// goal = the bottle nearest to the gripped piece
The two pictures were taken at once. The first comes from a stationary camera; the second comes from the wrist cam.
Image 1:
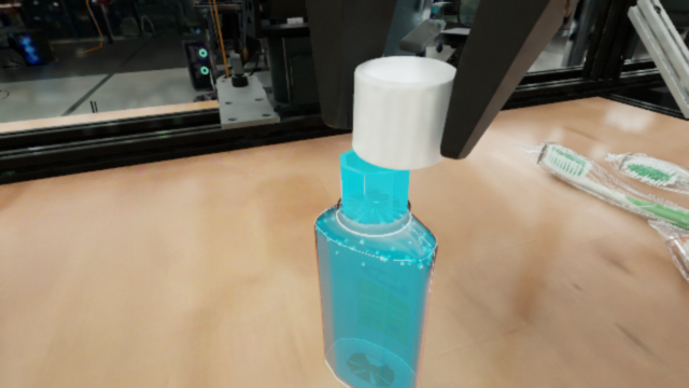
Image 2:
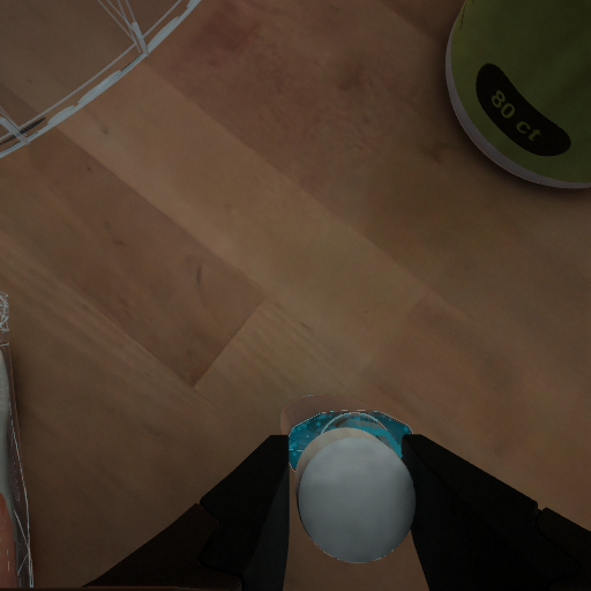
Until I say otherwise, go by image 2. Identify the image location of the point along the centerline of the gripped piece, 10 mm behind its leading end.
[351, 490]

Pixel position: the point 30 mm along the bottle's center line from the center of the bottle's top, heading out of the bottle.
[403, 503]

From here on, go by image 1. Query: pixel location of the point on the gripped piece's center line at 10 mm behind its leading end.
[403, 106]

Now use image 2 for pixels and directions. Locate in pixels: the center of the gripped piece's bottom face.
[346, 481]

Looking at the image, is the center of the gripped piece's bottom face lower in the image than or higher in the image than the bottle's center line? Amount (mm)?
lower, 2.8 mm

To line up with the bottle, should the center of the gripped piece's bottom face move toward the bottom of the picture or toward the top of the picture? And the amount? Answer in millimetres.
up, 2.8 mm

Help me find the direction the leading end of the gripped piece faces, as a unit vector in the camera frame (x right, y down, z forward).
[0.00, 0.21, 0.98]

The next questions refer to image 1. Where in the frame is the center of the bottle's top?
[374, 159]

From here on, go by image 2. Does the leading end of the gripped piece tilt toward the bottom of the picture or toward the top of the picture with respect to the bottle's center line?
down

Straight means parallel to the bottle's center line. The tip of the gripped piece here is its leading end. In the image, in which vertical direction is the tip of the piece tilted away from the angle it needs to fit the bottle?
Down

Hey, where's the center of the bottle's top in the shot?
[367, 464]

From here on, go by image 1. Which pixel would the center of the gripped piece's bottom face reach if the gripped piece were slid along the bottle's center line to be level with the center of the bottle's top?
[399, 159]

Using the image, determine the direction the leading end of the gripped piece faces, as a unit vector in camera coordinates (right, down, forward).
[0.02, 0.82, 0.58]

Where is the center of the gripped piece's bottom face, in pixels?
[399, 145]

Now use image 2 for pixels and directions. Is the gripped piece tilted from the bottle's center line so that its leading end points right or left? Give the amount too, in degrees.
right, 3°

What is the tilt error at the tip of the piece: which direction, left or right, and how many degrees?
Right, 3°

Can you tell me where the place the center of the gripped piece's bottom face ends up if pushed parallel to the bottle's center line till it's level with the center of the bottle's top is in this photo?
[344, 477]
